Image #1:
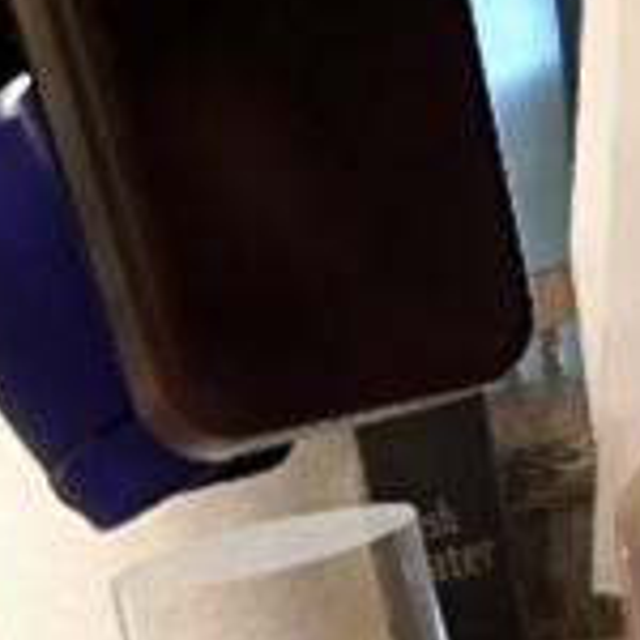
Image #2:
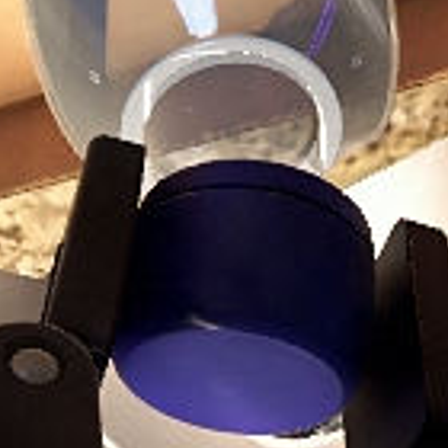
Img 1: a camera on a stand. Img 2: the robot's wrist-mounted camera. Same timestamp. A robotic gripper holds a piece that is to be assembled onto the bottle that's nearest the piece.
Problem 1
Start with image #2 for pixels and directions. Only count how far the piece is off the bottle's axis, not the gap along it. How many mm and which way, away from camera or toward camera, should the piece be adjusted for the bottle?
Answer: 3.0 mm away from the camera.

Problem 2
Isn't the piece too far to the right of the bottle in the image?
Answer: Yes

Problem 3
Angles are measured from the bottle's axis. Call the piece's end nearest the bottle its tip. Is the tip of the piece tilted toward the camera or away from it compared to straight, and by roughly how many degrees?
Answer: Toward the camera, 13°

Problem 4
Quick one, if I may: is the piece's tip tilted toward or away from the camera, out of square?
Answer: Toward

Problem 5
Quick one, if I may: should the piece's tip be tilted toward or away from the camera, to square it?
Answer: Away

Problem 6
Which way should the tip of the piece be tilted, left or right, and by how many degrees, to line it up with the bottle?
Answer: Left, 14 degrees
